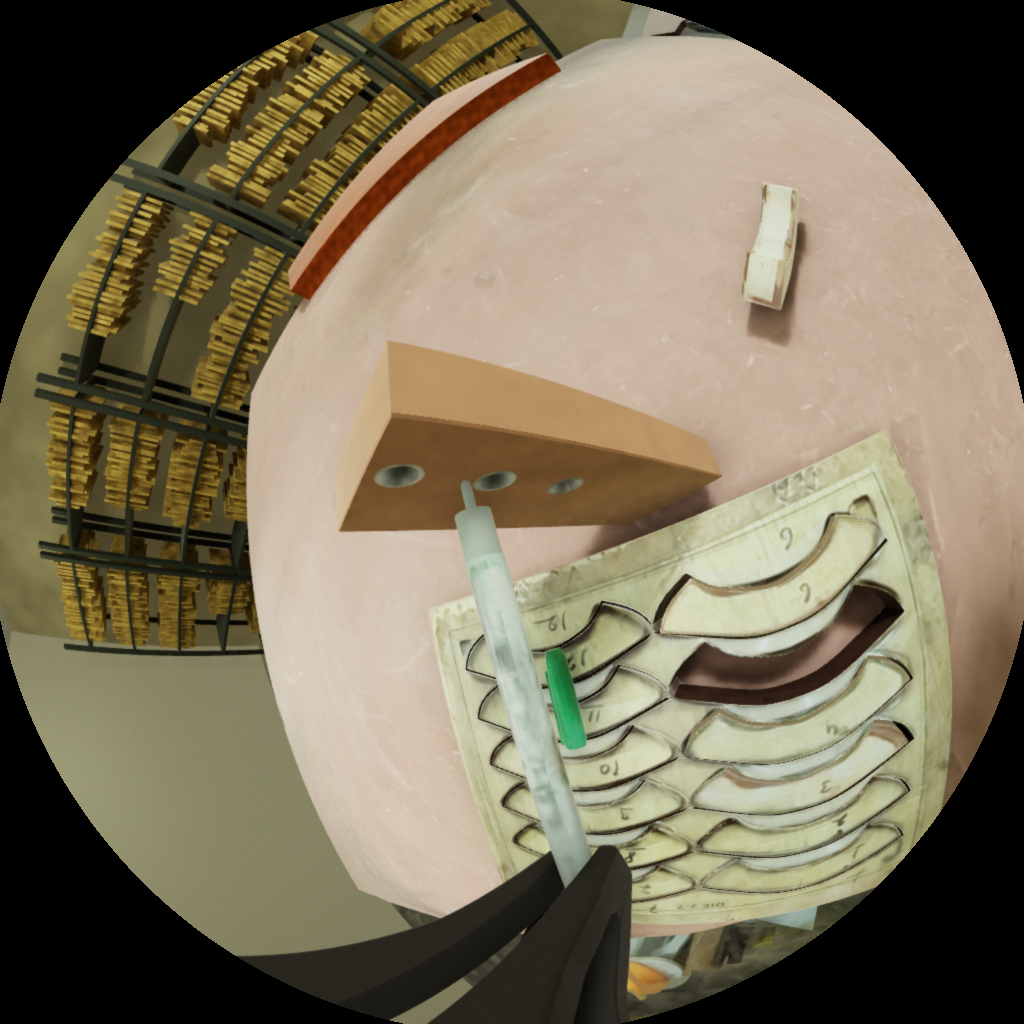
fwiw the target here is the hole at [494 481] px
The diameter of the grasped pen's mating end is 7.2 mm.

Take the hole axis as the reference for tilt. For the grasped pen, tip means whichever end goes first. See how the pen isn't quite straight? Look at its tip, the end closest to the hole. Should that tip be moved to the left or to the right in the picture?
Right
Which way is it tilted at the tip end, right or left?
left
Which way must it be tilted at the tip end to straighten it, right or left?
right
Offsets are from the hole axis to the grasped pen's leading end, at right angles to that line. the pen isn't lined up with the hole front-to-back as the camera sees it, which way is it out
forward, toward the camera
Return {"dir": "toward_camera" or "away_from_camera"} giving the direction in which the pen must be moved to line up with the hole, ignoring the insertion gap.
{"dir": "away_from_camera"}
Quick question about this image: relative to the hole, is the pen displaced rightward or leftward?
It's displaced leftward.
